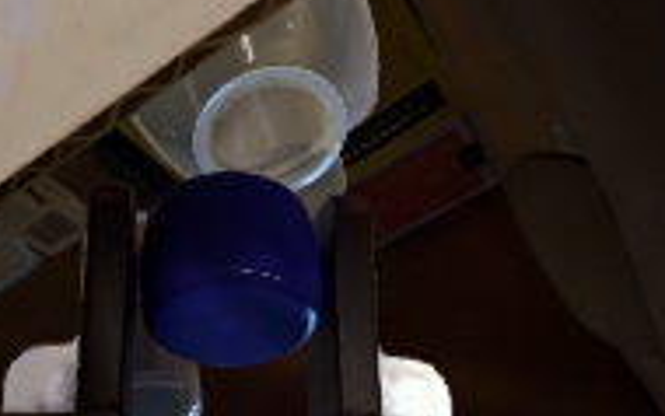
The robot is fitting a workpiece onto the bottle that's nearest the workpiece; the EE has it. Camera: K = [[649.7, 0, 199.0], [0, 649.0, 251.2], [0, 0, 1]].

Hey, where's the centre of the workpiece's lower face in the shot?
(227, 226)

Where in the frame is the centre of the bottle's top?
(288, 193)

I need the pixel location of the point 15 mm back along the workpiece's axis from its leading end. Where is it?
(229, 293)

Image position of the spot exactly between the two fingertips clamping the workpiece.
(230, 204)

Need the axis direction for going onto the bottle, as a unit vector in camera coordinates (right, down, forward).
[-0.11, -0.70, 0.70]

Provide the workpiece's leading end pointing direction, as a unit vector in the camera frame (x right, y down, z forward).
[0.00, -0.78, 0.62]

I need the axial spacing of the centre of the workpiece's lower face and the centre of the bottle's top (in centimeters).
0.75

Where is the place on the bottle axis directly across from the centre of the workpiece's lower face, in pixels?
(296, 218)

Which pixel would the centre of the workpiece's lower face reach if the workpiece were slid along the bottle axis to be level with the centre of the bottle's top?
(222, 200)

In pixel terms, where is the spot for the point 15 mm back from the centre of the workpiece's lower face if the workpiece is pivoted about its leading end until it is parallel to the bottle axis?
(240, 286)

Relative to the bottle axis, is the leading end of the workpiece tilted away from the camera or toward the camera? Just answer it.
toward

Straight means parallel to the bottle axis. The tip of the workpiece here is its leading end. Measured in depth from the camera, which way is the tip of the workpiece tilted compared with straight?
Toward the camera
